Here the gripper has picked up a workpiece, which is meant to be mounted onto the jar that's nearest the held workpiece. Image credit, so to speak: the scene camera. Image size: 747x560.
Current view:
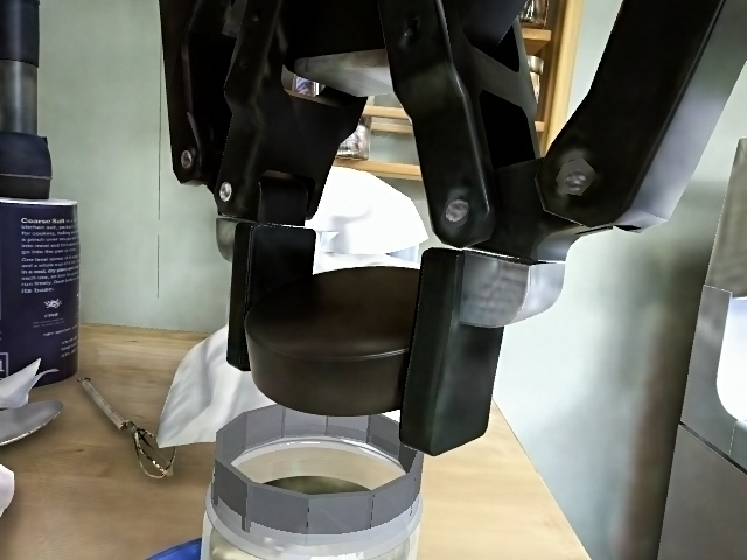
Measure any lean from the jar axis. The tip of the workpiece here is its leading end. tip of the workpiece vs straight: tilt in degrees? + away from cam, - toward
+11°

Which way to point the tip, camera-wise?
Toward the camera.

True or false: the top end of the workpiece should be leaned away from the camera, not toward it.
True

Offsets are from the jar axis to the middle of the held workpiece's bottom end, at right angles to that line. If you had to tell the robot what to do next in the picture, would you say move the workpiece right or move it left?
I'd say move it left.

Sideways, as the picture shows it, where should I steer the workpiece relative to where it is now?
Further left

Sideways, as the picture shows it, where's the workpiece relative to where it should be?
Too far right

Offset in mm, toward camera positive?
-9.3 mm

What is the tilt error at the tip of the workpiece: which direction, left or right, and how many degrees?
Right, 10°

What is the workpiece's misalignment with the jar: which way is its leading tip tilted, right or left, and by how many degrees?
Right, 10 degrees
